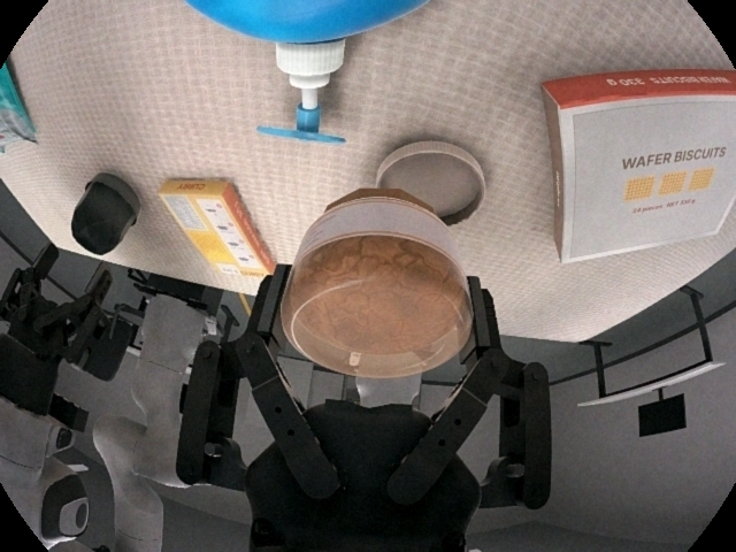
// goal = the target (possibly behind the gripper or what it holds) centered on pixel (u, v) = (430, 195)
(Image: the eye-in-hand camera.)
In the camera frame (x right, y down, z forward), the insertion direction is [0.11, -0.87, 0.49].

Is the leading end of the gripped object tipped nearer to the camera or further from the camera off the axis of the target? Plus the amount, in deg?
15 deg further
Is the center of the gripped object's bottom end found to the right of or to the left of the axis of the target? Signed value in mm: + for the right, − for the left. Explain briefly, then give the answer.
Leading end at [379, 246], target at [430, 195]
Gap along the axis ≈ 62.6 mm
Pushed straight in, it lands at [387, 174]
Its miss has a component of 44.1 px to the left
Scale that way ≈ 1.39 px/mm
Offset = 44.1 / 1.39 = 31.7 mm
So: -31.7
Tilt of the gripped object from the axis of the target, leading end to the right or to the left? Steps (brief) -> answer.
Leading end at [379, 246]
50 mm back along its center line: [376, 317]
If it were straight, that would be at [370, 330]
The difference has a component of 7.0 px to the right
At about 2.14 px/mm, that's 7.0 / 2.14 = 3.3 mm
Its tail end leans asin(3.3 / 50) = 4° that way, so its leading end points to the left
So: left
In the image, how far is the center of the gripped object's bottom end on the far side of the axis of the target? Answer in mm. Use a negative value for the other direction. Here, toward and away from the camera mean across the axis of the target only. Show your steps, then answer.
Leading end at [379, 246], target at [430, 195]
Gap along the axis ≈ 62.6 mm
Pushed straight in, it lands at [387, 174]
Its miss has a component of 19.5 px nearer to the camera
Scale that way ≈ 1.02 px/mm
Offset = 19.5 / 1.02 = 19.1 mm
So: -19.1
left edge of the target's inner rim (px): [378, 193]
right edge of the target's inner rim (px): [481, 198]
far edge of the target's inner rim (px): [427, 228]
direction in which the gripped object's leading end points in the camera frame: [0.06, -0.70, 0.71]
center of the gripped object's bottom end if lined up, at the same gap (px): [432, 266]
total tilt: 16 deg
